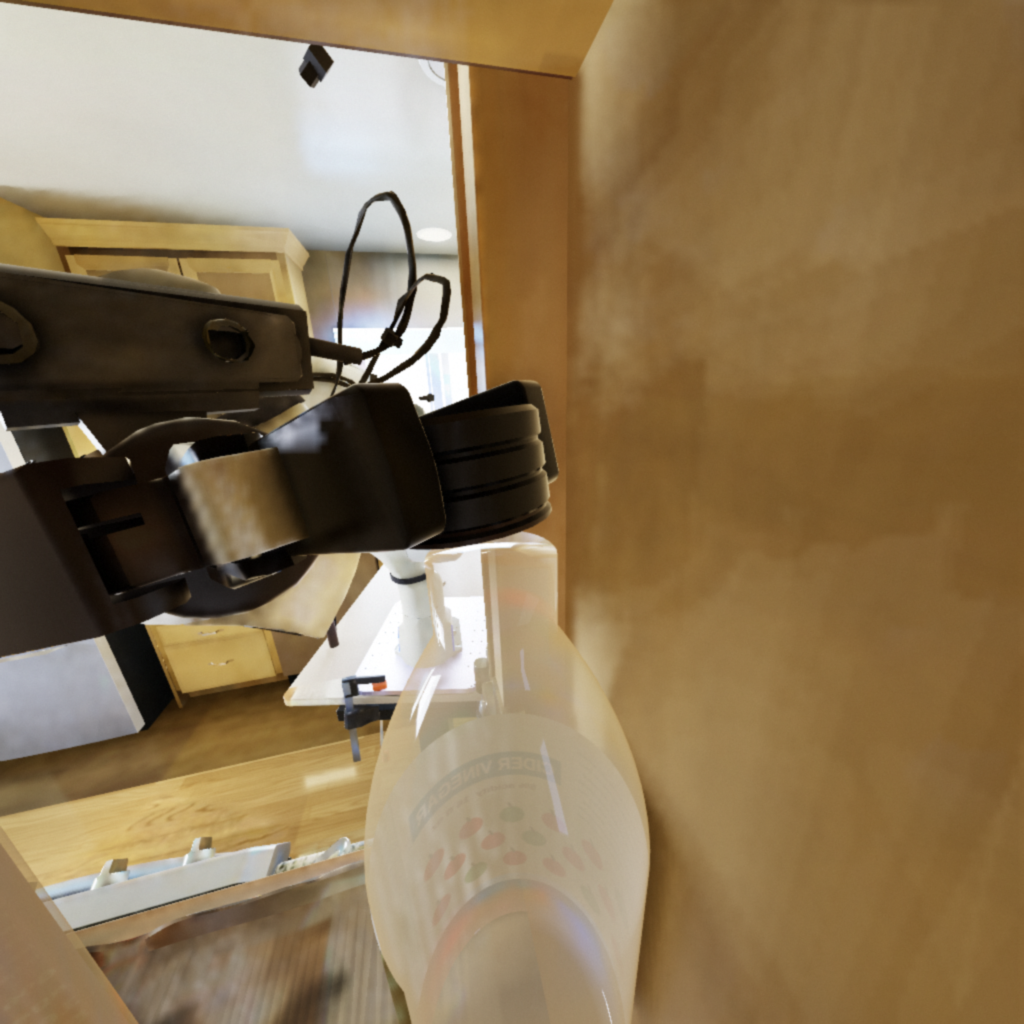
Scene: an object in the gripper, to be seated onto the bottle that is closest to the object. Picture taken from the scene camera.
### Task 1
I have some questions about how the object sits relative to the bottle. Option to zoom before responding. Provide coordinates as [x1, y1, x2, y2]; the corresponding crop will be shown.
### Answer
[350, 420, 610, 680]
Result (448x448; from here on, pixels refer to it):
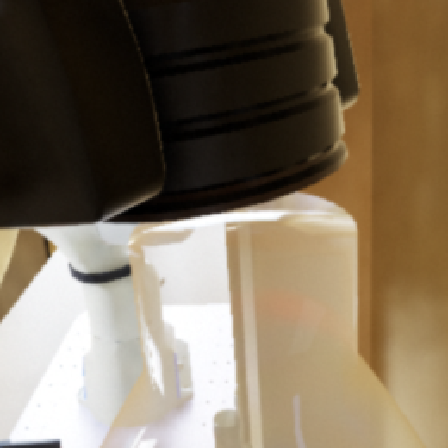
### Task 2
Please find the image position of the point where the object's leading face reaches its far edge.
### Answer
(211, 145)
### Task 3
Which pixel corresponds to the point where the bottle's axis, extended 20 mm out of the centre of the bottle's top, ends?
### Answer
(231, 49)
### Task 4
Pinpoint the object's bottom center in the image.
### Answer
(209, 174)
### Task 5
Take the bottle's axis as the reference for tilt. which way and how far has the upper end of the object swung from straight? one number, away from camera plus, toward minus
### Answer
+5.1°
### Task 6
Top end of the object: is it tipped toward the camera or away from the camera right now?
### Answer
away
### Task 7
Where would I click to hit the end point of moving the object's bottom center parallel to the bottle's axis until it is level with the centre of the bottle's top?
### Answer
(214, 231)
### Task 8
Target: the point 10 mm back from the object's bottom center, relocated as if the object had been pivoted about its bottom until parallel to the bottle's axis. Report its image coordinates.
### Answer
(202, 82)
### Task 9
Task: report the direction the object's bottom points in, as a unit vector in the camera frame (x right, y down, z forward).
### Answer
[0.15, 0.96, 0.24]
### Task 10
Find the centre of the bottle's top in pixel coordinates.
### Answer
(243, 230)
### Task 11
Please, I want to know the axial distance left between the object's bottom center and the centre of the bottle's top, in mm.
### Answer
6.7 mm
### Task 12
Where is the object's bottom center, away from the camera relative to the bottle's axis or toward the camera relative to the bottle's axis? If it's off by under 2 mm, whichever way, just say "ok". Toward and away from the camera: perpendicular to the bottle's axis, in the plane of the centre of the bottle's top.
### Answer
ok
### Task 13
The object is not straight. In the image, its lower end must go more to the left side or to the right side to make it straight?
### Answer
left
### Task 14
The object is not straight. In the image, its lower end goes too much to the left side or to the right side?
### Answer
right
